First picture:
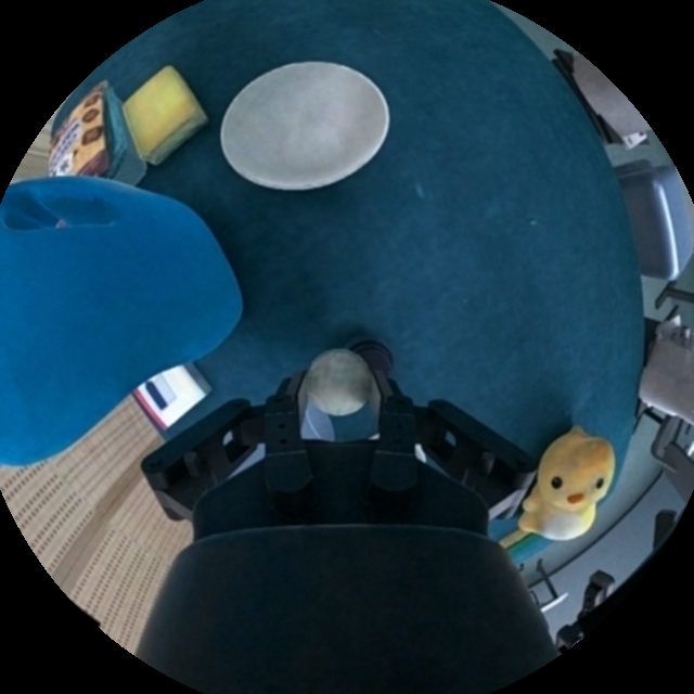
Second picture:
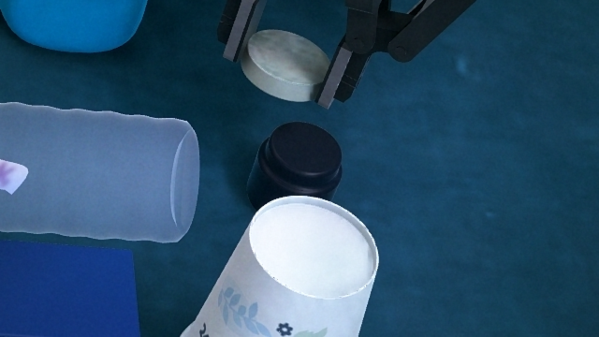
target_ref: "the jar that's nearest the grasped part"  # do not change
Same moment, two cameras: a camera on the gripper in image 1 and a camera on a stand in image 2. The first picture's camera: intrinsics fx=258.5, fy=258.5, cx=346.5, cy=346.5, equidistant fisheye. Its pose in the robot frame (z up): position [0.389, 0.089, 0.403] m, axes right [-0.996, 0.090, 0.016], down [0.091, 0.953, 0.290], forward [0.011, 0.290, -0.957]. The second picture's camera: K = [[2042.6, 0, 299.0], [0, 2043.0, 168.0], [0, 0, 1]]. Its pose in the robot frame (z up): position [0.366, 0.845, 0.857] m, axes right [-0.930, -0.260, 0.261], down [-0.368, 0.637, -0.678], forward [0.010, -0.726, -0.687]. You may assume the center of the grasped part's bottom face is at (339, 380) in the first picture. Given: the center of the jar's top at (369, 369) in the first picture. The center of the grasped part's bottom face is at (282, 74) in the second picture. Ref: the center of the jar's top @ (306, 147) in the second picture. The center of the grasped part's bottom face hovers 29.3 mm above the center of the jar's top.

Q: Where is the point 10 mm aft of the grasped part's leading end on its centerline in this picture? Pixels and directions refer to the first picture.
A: (339, 384)

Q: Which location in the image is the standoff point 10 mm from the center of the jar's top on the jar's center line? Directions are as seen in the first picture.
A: (371, 375)

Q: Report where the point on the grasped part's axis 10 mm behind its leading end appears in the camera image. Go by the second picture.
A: (289, 56)

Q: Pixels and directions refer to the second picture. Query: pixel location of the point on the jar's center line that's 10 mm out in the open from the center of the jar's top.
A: (312, 131)

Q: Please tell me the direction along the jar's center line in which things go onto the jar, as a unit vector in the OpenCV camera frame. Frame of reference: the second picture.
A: [-0.26, 0.68, 0.69]

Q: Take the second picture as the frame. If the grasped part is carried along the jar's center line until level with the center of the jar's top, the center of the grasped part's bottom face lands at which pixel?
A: (266, 119)

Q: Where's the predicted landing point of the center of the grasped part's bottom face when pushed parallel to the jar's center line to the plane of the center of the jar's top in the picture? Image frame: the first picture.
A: (339, 363)

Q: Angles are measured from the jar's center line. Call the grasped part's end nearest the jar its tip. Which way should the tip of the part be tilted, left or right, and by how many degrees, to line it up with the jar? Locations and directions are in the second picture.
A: Right, 2 degrees

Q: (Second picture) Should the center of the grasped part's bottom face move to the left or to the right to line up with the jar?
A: Right

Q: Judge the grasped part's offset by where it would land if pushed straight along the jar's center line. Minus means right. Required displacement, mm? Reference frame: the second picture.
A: -22 mm

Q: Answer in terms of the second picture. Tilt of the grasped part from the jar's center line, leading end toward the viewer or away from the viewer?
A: Toward

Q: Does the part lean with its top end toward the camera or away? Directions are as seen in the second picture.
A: away

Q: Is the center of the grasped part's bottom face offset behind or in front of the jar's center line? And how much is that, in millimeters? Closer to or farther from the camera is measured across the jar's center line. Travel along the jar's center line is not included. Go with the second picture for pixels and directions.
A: Behind, 8 mm
